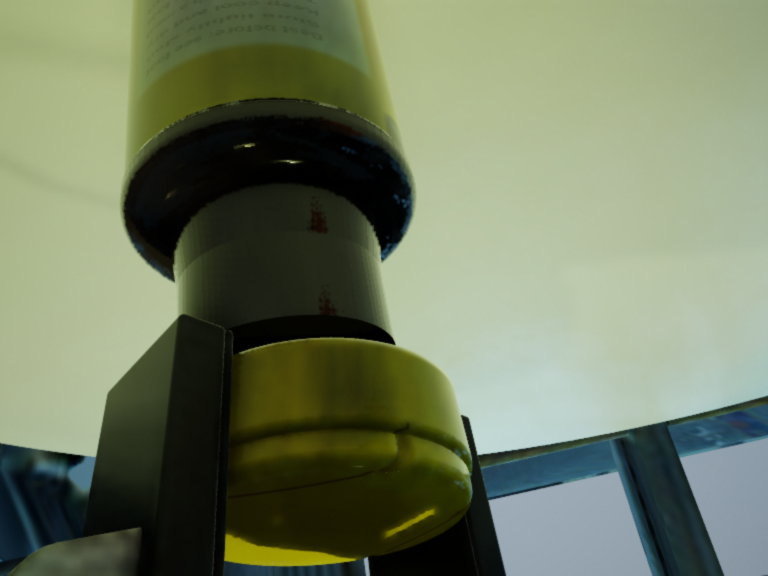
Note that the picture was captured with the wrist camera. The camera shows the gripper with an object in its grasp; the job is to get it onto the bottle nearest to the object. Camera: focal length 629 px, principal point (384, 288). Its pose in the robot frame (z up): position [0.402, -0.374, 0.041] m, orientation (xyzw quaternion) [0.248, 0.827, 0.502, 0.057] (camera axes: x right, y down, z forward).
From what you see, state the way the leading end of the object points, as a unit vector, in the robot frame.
[0.02, 0.15, -0.99]
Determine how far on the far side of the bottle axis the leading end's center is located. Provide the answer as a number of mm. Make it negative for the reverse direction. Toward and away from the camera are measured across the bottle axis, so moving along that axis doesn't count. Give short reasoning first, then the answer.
Leading end at (319, 414), bottle at (290, 367)
Gap along the axis ≈ 8.3 mm
Pushed straight on, it lands at (313, 362)
Its miss has a component of 2.1 px nearer to the camera
Scale that way ≈ 2.63 px/mm
Offset = 2.1 / 2.63 = 0.8 mm
=> -0.8
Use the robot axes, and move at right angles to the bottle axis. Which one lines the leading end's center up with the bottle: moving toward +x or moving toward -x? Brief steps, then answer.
Move to the right ≈ -3.5 mm, along [-0.84, 0.54, 0.00]
Move further from the camera ≈ 0.8 mm, along [0.54, 0.84, 0.00]
x: -3.5 × -0.84 + 0.8 × 0.54 = 3.4 mm
=> +x
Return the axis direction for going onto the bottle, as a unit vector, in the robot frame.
[0.00, 0.00, -1.00]
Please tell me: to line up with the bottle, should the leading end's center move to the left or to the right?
left
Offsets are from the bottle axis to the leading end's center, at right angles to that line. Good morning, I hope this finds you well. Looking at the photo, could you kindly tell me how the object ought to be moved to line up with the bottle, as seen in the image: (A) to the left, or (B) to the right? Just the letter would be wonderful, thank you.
A
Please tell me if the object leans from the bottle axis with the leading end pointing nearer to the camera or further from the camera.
further
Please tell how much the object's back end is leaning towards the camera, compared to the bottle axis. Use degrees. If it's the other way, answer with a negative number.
8
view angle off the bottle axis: 67°
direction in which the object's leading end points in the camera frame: [-0.11, -0.78, 0.61]
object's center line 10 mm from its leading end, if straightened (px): (326, 483)
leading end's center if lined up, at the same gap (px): (295, 419)
